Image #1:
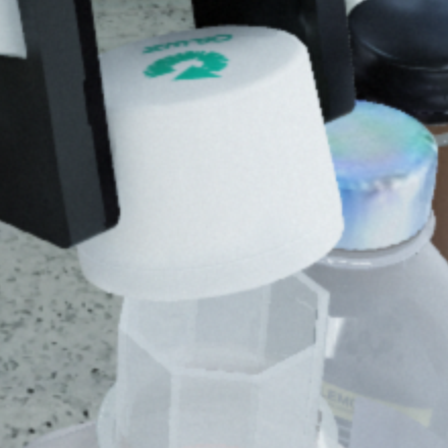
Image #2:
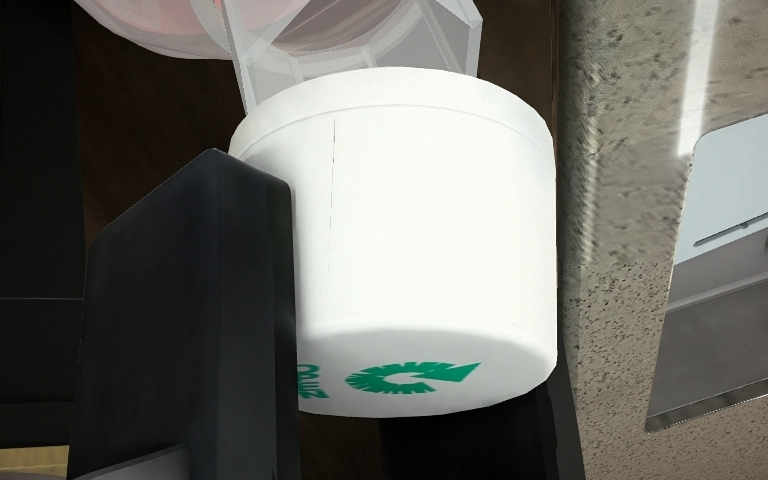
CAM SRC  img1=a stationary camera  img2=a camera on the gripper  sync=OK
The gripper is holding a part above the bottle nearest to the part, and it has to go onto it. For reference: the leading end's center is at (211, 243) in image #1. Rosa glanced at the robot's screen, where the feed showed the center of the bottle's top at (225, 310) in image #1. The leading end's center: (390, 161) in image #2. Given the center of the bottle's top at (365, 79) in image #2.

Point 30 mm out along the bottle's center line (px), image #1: (239, 113)
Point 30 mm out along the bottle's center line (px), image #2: (449, 298)

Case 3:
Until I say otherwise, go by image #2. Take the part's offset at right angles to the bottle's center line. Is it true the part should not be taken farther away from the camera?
Yes

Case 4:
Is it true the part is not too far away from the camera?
No
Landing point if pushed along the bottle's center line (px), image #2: (365, 95)
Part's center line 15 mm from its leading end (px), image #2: (393, 297)

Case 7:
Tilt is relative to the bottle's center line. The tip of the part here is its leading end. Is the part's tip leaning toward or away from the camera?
It's leaning toward the camera.

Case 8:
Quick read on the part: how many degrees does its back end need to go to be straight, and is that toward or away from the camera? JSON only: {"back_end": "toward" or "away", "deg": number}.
{"back_end": "toward", "deg": 10}
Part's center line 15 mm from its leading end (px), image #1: (190, 130)

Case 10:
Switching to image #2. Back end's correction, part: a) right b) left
a

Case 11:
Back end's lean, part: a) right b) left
b
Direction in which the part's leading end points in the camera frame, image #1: [0.18, 0.90, 0.40]
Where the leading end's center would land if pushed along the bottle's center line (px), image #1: (207, 308)
